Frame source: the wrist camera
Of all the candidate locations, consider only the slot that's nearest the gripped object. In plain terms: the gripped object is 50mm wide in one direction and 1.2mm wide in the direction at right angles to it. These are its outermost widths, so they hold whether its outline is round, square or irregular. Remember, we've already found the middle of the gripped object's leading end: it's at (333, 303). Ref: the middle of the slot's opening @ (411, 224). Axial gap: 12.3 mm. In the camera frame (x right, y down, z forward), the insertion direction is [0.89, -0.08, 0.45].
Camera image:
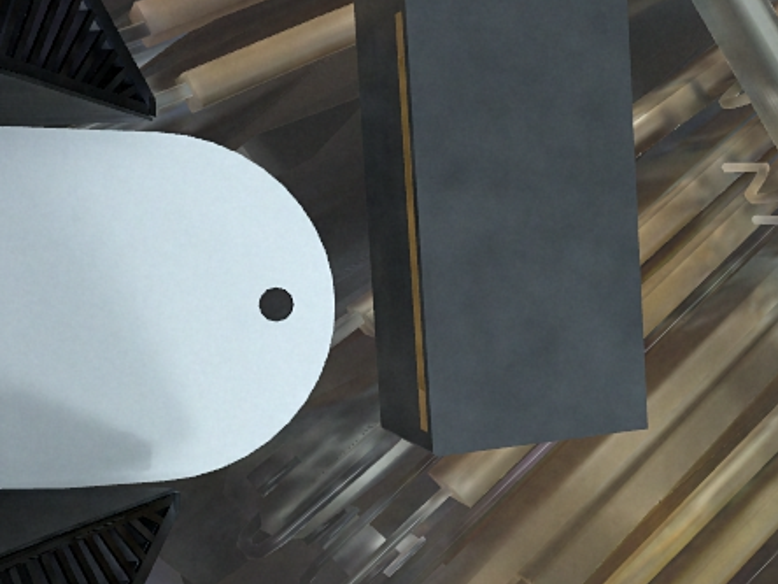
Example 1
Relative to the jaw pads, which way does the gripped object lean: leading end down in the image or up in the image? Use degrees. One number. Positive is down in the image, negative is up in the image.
1
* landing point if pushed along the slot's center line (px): (412, 297)
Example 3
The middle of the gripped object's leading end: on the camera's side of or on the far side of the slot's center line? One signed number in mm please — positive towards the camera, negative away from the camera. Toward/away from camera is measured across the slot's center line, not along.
-2
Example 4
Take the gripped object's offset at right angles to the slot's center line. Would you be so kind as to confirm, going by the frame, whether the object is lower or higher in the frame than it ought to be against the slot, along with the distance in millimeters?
Lower, 11 mm
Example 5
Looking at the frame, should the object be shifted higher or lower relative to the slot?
Higher
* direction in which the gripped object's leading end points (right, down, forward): [0.88, -0.02, 0.47]
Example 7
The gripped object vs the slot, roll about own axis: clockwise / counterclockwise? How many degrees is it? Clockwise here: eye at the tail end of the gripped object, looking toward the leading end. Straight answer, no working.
counterclockwise, 4 deg
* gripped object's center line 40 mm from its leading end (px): (46, 308)
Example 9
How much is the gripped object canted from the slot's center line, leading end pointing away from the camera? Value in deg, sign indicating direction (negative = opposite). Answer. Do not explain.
1
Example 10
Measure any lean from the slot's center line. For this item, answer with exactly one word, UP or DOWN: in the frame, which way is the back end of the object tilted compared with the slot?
UP
